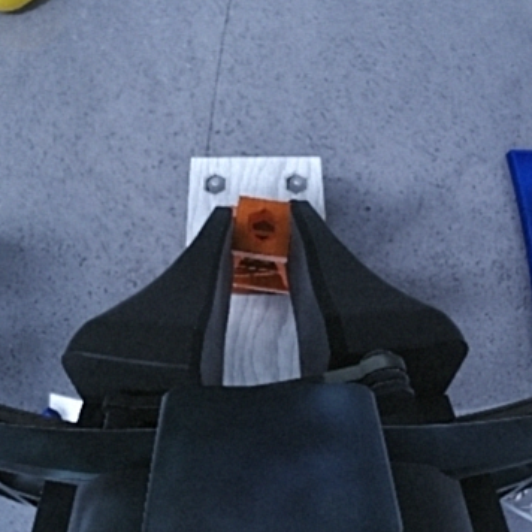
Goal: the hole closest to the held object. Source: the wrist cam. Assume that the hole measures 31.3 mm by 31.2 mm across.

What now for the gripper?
Turn the held object 9° counterclockwise, as seen from its top. Move the held object 2.0 mm left. Then slide it straight in.

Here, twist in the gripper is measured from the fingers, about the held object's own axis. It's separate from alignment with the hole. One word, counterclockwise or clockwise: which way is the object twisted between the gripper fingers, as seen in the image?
clockwise

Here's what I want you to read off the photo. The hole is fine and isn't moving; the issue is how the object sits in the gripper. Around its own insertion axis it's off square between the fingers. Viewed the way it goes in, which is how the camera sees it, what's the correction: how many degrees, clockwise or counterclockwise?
9 degrees counterclockwise

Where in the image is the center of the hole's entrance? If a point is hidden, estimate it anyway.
[256, 253]

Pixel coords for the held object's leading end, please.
[261, 252]

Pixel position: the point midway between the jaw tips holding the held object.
[261, 222]

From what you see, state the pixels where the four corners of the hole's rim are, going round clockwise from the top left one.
[216, 215], [295, 214], [298, 293], [215, 293]

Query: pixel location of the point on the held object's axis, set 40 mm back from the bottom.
[263, 226]

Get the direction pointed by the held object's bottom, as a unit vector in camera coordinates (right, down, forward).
[-0.03, 0.40, 0.92]

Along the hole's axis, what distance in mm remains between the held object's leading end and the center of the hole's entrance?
Hard to tell from nearly end-on: about 0 to 11 mm. A look from the side would help.

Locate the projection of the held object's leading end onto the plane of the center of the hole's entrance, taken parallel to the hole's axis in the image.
[261, 252]
